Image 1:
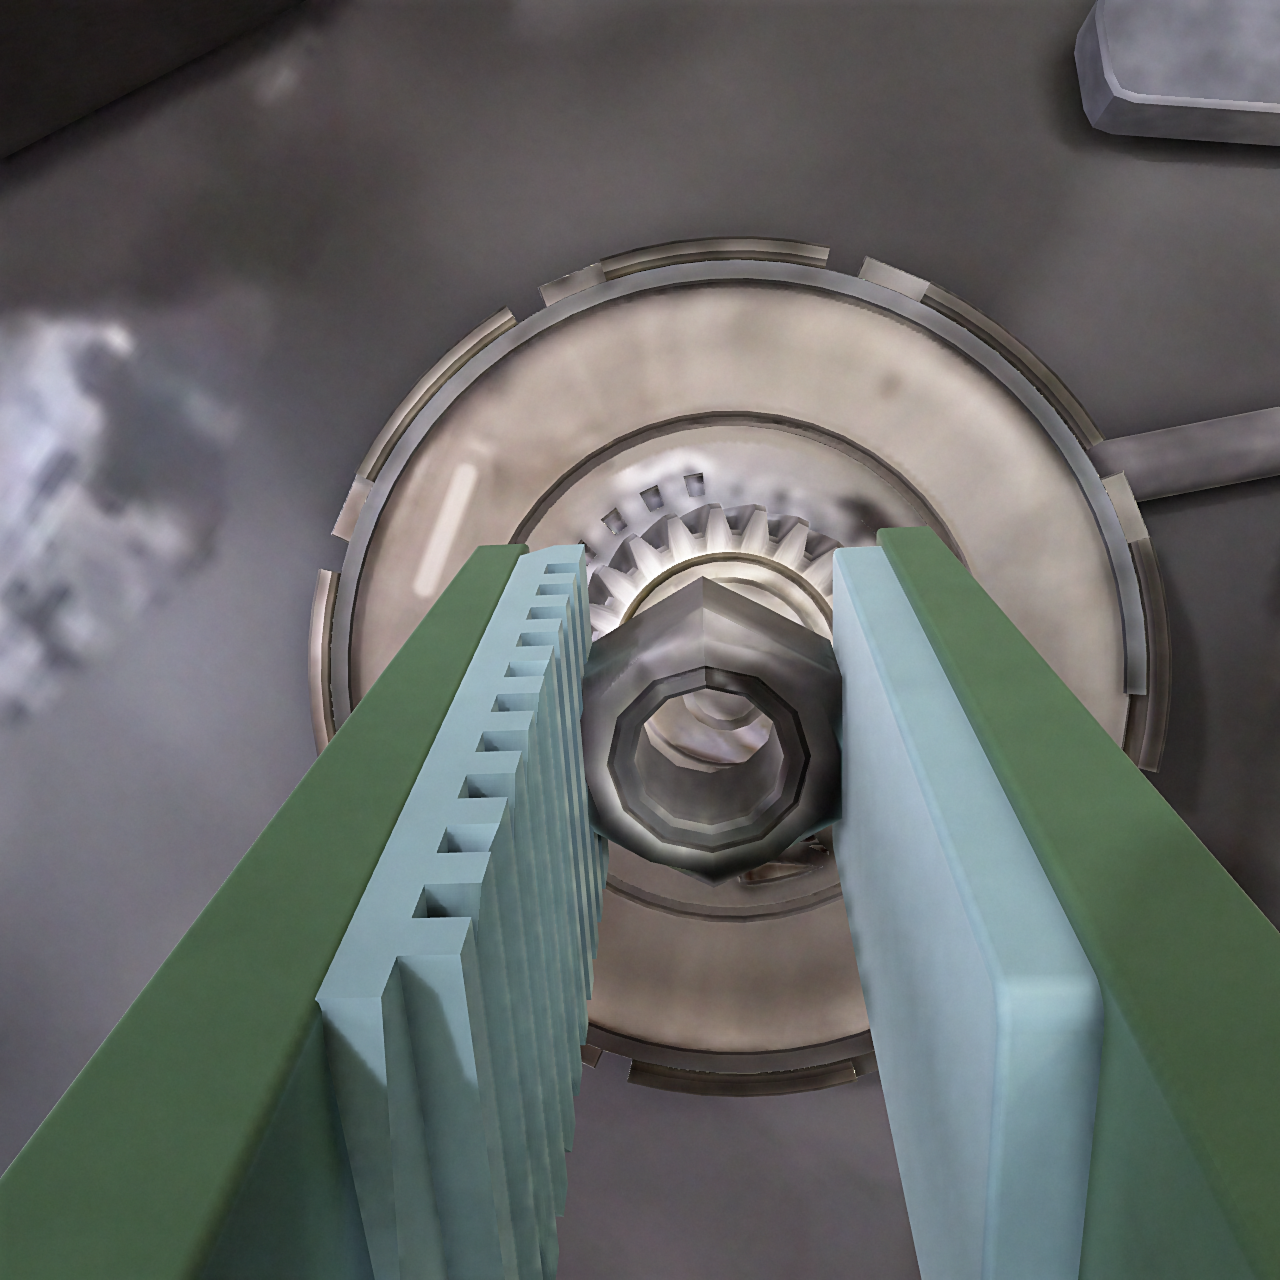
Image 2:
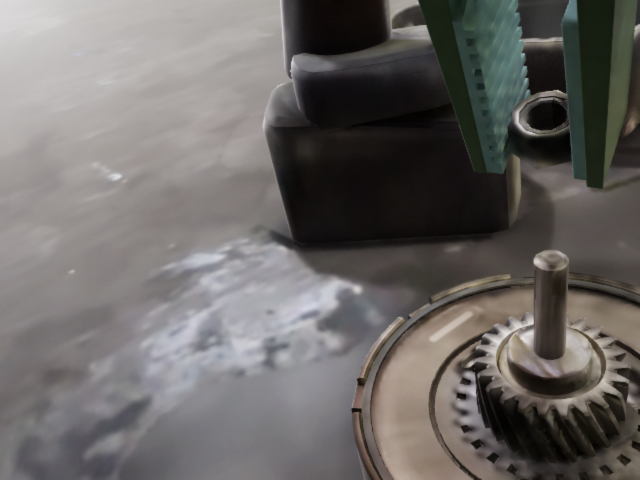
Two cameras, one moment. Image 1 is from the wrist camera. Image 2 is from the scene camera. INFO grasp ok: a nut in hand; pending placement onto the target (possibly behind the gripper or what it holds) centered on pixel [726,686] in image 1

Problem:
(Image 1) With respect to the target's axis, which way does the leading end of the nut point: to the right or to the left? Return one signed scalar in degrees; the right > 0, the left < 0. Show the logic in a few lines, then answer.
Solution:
Leading end at (707, 711)
10 mm back along its center line: (708, 772)
If it were straight, that would be at (704, 722)
The difference has a component of 4.1 px to the right
At about 16.46 px/mm, that's 4.1 / 16.46 = 0.2 mm
Its rear end leans asin(0.2 / 10) = 1° that way, so its leading end points to the left
Answer: -1
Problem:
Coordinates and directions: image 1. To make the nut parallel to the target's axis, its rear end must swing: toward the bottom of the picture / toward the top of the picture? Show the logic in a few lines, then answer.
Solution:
Leading end at (707, 711)
10 mm back along its center line: (708, 772)
If it were straight, that would be at (704, 722)
The difference has a component of 51.4 px toward the bottom of the picture
At about 16.42 px/mm, that's 51.4 / 16.42 = 3.1 mm
Its rear end leans asin(3.1 / 10) = 18° that way, so its leading end points toward the top of the picture
Answer: up
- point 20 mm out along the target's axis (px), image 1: (725, 697)
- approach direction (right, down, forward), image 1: [0.08, -0.01, 1.00]
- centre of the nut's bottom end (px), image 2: (548, 139)
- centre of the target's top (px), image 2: (551, 257)
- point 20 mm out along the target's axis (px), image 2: (552, 194)
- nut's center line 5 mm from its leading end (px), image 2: (547, 125)
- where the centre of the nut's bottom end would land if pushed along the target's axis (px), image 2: (546, 256)
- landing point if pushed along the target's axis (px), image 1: (714, 686)
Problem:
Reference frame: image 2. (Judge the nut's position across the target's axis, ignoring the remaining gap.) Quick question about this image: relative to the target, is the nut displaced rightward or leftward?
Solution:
It's displaced leftward.
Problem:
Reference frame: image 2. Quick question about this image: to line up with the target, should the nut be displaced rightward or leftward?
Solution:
It should be displaced rightward.
